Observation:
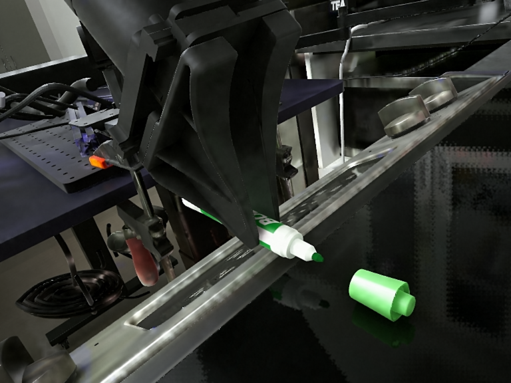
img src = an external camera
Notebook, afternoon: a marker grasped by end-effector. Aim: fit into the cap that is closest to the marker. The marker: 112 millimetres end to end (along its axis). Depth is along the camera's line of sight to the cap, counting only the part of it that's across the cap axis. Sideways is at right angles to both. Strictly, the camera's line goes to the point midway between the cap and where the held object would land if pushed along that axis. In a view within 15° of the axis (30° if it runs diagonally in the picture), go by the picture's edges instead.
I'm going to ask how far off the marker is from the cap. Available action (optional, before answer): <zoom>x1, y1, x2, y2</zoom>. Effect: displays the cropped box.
<zoom>270, 200, 390, 320</zoom>
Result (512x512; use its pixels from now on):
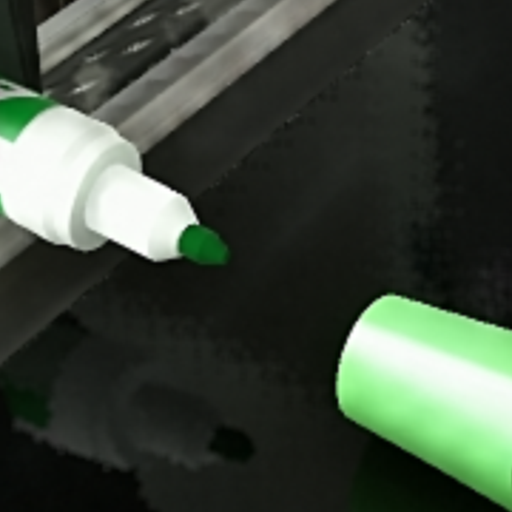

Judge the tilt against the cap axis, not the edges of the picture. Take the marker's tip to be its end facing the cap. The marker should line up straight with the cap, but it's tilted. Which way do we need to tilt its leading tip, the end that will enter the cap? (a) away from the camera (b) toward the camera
b

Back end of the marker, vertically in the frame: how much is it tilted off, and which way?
4°, up

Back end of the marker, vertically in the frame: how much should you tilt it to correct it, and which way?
4°, down

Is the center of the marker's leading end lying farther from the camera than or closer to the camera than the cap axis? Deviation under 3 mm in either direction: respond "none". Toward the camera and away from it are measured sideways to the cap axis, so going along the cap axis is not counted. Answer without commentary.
closer

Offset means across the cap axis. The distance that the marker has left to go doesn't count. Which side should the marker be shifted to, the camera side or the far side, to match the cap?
The far side, 6 mm.

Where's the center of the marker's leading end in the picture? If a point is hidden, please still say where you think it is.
(227, 257)

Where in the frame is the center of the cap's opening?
(373, 356)

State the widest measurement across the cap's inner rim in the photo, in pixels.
119 px

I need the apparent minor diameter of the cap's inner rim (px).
54 px

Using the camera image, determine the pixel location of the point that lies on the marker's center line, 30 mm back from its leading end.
(43, 165)

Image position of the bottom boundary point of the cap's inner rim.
(352, 413)

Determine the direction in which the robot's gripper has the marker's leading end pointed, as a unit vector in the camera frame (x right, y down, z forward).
[0.73, 0.31, -0.61]

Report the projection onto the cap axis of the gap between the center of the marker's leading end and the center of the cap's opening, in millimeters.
20 mm

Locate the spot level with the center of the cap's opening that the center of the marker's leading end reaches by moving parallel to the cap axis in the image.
(363, 314)

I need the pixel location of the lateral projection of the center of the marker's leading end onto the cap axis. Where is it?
(239, 298)

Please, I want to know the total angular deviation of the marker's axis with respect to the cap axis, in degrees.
9 degrees
